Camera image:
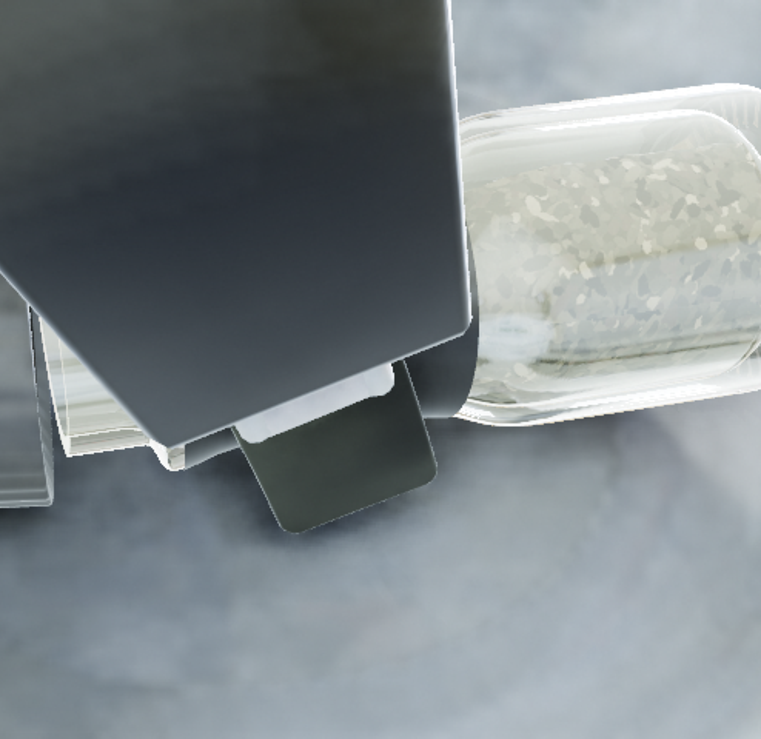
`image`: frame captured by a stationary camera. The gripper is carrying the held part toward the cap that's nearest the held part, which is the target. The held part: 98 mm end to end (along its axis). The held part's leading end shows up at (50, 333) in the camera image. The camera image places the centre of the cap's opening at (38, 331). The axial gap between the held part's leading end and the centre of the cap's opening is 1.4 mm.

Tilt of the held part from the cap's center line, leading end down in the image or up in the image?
Down

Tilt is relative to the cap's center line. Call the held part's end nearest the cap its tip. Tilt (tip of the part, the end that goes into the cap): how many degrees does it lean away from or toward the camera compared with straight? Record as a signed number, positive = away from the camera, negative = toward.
2°

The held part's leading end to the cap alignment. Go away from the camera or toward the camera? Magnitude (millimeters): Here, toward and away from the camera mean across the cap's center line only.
Unclear from this view: probably between 7.0 mm toward and 12.0 mm away. I'd look again from closer, or from another side.
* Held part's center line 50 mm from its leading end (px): (414, 284)
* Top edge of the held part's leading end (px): (32, 209)
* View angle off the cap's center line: 88 deg
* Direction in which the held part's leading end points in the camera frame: [-0.99, 0.14, -0.09]
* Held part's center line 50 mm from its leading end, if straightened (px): (412, 307)
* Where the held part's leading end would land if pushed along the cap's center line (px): (39, 334)
